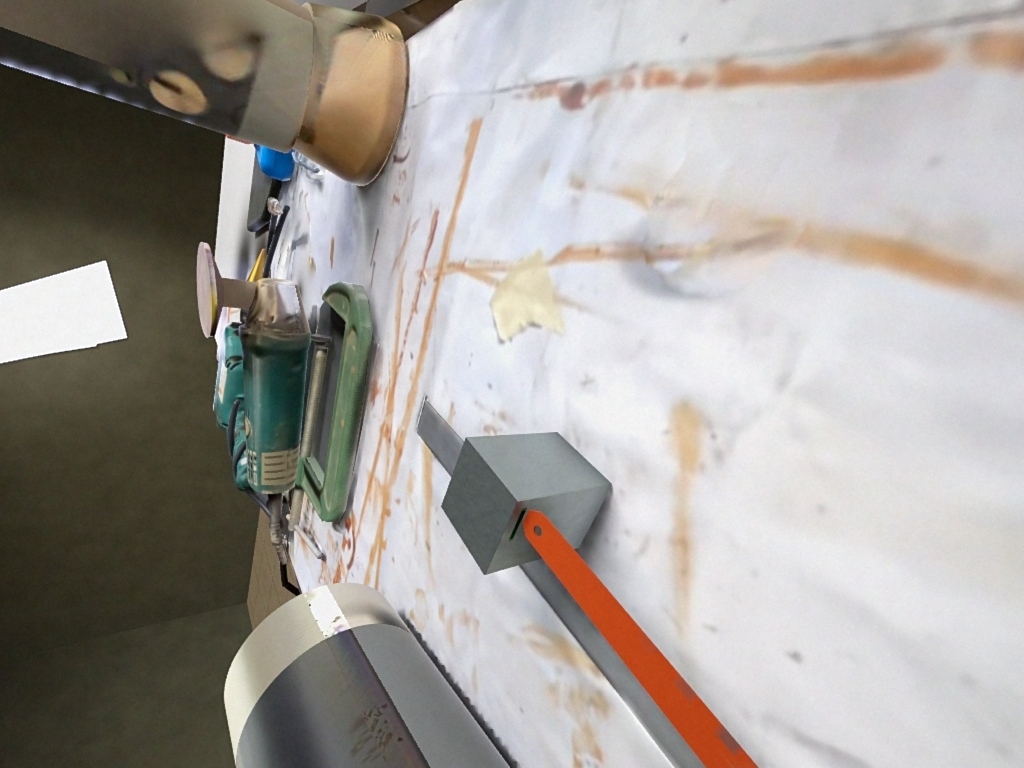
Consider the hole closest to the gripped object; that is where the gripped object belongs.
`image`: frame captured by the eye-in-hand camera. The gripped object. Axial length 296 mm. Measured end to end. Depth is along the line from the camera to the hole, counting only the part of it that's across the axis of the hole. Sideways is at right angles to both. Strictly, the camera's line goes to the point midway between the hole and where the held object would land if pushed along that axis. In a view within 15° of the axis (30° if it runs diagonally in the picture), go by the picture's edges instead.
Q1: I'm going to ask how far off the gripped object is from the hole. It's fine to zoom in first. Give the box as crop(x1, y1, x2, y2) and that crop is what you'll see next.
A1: crop(440, 410, 650, 620)
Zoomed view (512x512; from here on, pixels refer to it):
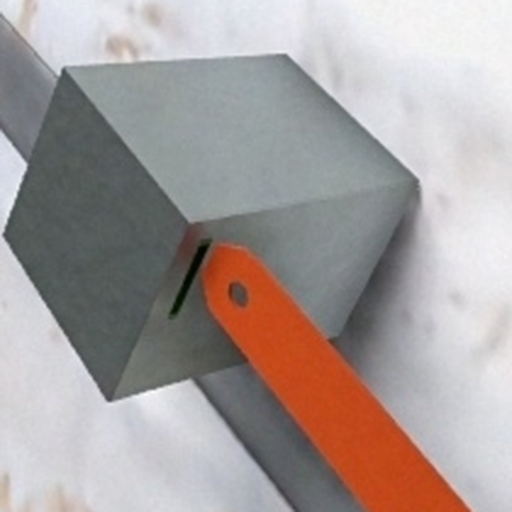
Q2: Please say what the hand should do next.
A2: Tilt the gripped object's rear end 5 deg nearer to the camera, pivoting on its leading end. Move the gripped object 4 mm to the left and 3 mm further from the camera. Then guide it straight in.
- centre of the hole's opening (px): (188, 279)
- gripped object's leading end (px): (211, 258)
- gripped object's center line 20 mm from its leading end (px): (298, 367)
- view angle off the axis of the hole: 60 deg
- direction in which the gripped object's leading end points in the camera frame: [-0.57, -0.55, 0.61]
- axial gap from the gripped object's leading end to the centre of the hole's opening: 2 mm
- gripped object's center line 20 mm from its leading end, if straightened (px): (295, 363)
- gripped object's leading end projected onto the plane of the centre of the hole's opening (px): (204, 251)
